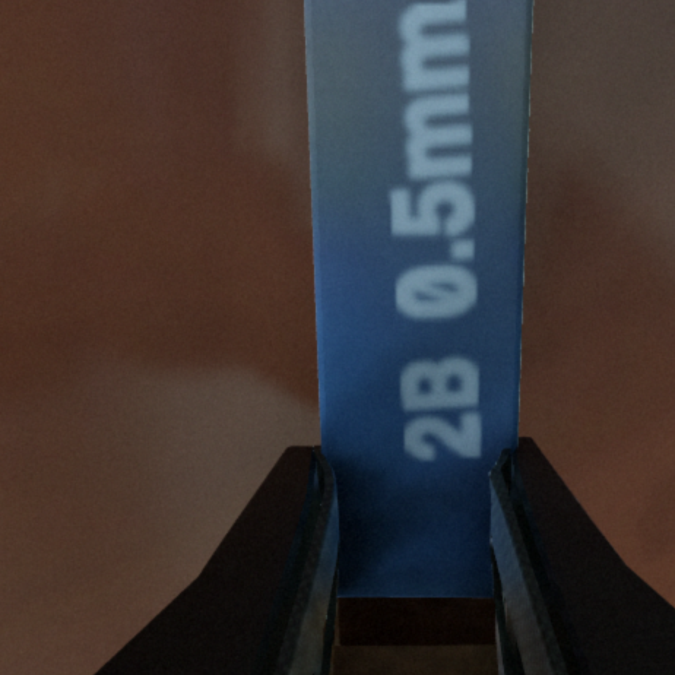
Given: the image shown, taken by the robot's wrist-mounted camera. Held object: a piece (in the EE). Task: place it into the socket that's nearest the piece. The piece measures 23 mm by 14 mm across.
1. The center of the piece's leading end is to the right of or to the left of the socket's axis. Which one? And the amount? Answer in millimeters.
0.4 mm left
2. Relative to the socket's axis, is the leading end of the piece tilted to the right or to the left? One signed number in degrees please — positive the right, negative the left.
1
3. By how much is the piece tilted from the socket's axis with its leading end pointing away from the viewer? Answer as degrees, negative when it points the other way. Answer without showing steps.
-14
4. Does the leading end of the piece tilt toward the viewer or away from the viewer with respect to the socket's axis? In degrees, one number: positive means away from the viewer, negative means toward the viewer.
-14
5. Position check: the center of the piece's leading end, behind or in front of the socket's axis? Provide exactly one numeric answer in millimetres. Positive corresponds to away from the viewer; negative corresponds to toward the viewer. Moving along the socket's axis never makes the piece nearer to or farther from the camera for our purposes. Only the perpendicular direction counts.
-0.2
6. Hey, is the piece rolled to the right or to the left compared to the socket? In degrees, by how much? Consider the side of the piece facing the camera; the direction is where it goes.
1° left
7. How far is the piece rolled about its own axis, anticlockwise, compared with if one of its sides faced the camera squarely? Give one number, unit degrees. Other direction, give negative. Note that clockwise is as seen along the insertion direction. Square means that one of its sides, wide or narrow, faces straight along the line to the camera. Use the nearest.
-1
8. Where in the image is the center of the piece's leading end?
(420, 568)
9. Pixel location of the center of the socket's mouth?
(423, 601)
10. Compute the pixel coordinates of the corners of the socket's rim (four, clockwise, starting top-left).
(335, 561), (508, 560), (517, 644), (330, 645)
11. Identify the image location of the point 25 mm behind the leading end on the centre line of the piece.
(419, 390)
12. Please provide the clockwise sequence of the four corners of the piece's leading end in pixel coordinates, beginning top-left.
(335, 540), (506, 540), (513, 600), (326, 599)
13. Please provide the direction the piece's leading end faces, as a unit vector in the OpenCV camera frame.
[0.00, 0.93, 0.37]
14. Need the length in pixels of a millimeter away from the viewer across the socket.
5.7
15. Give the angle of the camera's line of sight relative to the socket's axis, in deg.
42
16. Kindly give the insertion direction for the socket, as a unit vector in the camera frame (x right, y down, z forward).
[-0.01, 0.81, 0.58]
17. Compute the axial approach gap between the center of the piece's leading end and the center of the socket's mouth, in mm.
6.2
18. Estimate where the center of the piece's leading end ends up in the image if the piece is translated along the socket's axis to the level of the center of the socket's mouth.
(419, 602)
